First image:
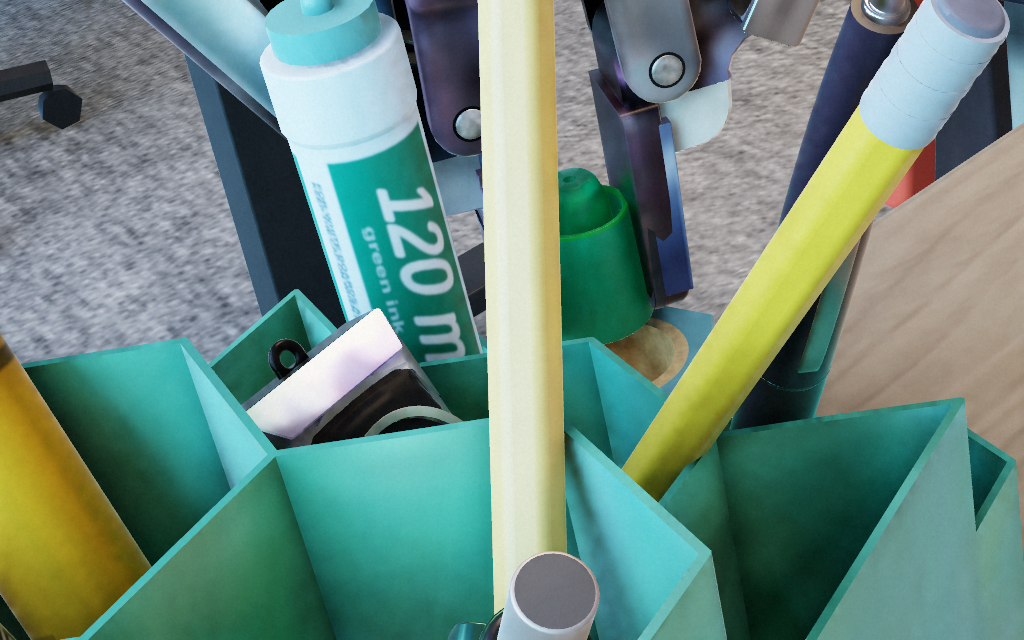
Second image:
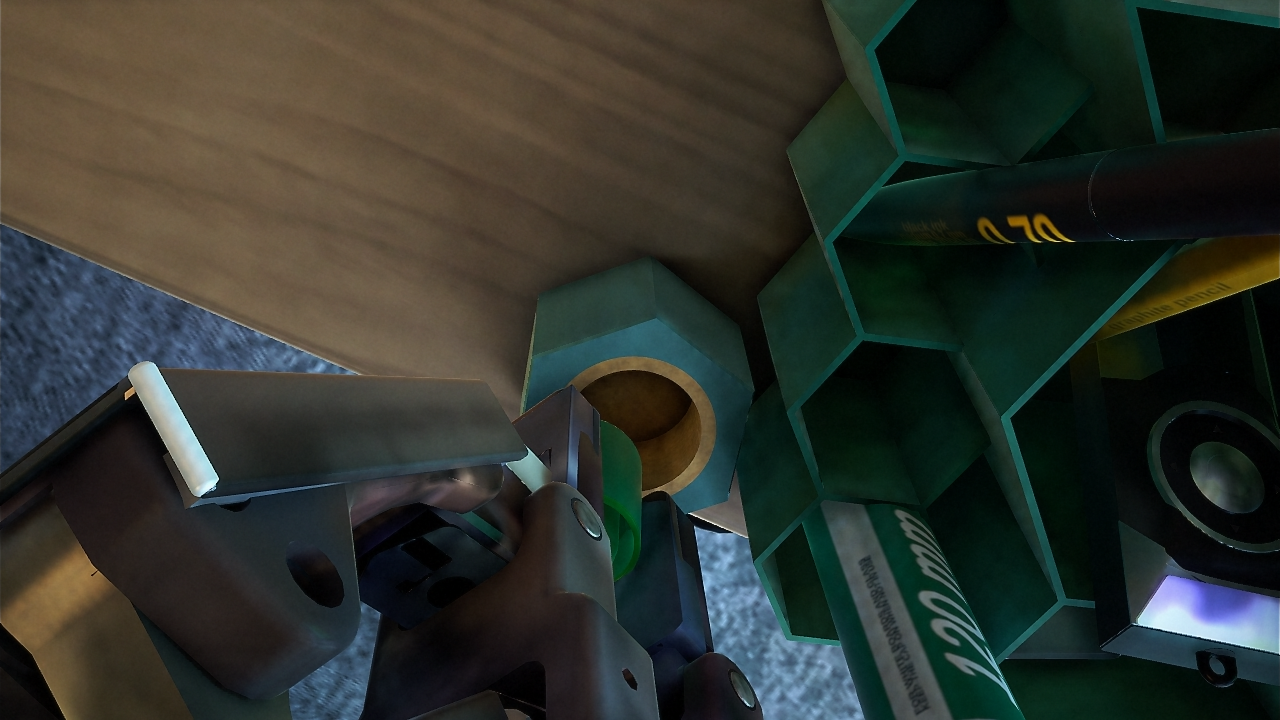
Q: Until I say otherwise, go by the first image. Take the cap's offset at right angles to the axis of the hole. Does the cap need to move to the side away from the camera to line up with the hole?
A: No
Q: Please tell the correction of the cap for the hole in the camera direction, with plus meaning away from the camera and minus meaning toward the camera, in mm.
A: -9.6 mm
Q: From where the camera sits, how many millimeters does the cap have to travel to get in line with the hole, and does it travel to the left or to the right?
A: 0.6 mm, to the right
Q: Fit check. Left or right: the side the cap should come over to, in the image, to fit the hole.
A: Right
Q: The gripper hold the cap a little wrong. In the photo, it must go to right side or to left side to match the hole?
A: Right side
